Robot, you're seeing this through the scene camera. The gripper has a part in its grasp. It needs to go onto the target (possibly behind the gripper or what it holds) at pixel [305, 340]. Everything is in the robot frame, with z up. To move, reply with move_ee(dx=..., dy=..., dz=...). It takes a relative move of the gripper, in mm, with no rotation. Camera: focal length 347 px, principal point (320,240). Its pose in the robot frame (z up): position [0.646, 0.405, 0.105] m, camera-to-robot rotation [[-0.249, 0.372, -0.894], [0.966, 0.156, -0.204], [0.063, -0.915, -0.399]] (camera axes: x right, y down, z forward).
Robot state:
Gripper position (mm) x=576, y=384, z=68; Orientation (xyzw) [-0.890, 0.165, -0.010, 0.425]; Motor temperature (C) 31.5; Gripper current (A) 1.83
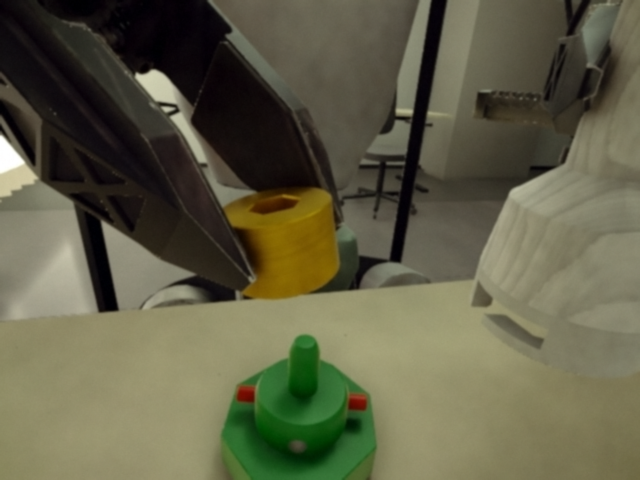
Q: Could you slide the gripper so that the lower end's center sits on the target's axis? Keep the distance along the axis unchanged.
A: move_ee(dx=-4, dy=5, dz=0)

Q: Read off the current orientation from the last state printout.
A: [-0.890, 0.165, -0.010, 0.425]
